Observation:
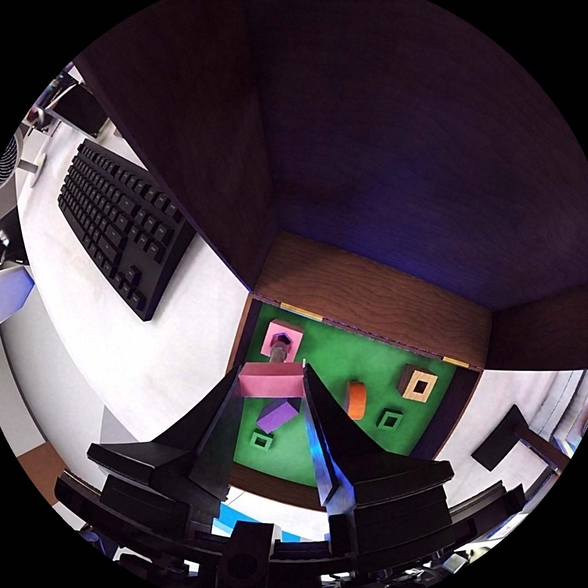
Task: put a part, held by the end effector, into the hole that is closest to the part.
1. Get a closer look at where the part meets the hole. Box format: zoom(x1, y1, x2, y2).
zoom(240, 300, 340, 400)
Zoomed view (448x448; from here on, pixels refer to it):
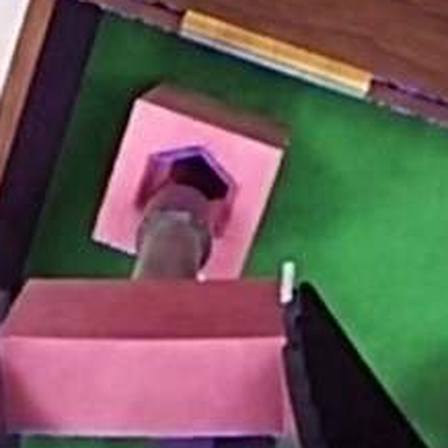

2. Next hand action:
Tilt the part's rear end 6 deg left, pivoting on its leading end. Move the part 1.9 mm toward the top of the picture. Then guide it straight in.

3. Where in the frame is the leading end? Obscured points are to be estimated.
(179, 218)

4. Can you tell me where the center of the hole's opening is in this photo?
(185, 196)

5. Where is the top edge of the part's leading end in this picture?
(178, 184)

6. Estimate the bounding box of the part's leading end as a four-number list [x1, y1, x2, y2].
[144, 184, 214, 251]

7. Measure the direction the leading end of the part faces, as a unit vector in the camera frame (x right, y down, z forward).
[0.00, -0.05, 1.00]

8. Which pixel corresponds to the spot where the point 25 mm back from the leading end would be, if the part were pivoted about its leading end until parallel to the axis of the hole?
(148, 264)

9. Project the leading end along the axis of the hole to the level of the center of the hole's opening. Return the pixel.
(186, 207)
